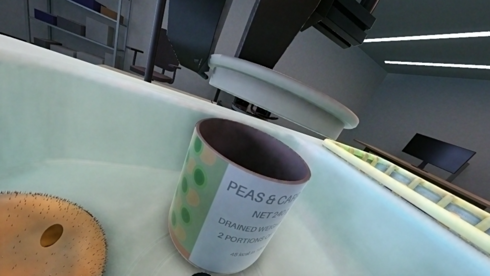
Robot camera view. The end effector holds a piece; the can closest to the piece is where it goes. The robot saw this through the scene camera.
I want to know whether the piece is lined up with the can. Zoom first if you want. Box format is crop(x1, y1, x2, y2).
crop(120, 16, 380, 276)
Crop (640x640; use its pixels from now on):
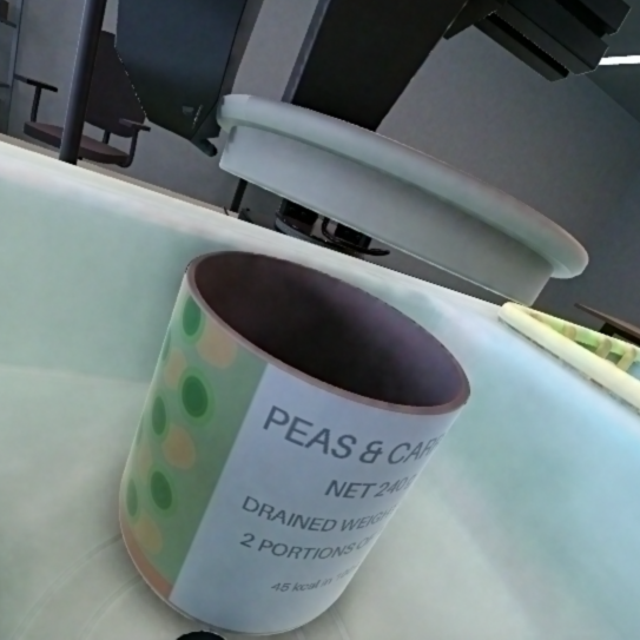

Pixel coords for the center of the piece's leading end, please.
(368, 235)

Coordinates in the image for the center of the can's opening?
(332, 312)

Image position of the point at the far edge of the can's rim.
(346, 282)

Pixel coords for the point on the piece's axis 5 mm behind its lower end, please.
(380, 210)

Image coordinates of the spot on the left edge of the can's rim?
(210, 255)

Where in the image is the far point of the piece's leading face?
(368, 235)

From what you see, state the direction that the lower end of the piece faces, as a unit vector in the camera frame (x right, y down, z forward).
[-0.40, 0.89, 0.22]

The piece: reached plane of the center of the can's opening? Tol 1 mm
No

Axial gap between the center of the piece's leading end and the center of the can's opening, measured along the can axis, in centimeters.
1.9 cm

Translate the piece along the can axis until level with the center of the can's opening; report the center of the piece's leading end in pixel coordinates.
(329, 320)

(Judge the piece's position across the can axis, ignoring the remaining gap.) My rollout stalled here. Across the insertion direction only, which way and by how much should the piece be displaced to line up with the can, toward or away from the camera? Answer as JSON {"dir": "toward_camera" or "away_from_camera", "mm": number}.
{"dir": "away_from_camera", "mm": 6}

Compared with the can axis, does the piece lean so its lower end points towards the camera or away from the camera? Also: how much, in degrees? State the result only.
6 degrees towards
